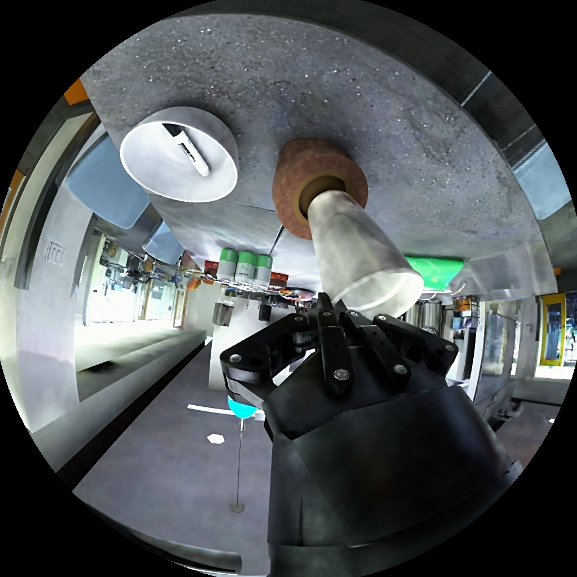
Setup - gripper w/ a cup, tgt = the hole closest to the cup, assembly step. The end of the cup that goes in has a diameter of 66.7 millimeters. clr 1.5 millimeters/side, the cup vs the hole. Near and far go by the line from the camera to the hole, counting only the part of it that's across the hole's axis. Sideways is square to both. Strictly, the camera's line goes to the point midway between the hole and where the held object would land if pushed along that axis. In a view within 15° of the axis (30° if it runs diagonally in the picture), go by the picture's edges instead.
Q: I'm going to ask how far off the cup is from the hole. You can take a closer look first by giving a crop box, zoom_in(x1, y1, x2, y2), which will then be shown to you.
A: zoom_in(260, 100, 470, 310)
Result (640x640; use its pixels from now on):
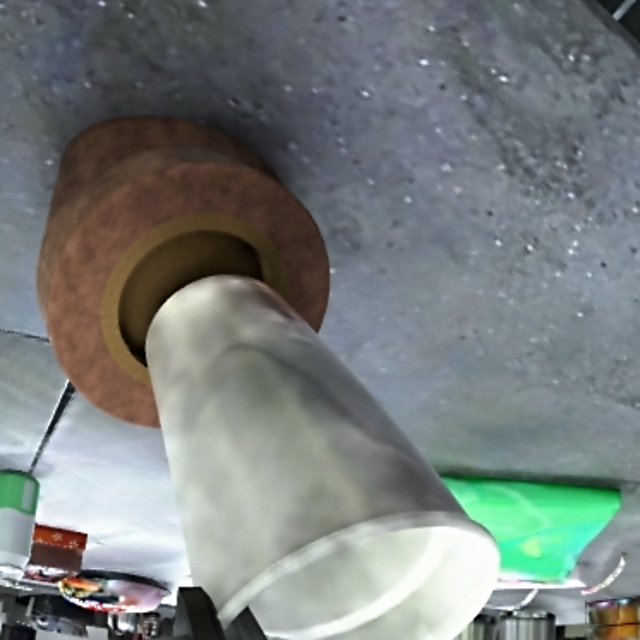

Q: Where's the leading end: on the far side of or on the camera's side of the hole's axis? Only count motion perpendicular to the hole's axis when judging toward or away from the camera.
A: Far side

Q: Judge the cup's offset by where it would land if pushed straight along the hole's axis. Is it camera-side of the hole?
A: No.

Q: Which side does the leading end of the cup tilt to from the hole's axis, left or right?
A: Right

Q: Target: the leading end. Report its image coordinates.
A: (219, 340)

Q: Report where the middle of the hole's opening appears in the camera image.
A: (199, 307)

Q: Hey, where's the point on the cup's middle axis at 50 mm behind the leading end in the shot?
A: (256, 410)

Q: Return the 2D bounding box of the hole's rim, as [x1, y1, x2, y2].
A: [118, 230, 274, 378]

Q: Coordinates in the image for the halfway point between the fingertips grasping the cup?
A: (205, 619)

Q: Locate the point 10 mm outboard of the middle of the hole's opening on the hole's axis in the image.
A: (207, 317)

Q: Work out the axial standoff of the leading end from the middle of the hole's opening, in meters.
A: 0.003 m

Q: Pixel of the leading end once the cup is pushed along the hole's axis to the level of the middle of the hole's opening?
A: (216, 336)

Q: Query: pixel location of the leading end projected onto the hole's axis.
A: (202, 311)

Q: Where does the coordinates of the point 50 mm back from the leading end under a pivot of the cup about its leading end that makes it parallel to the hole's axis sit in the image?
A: (268, 402)
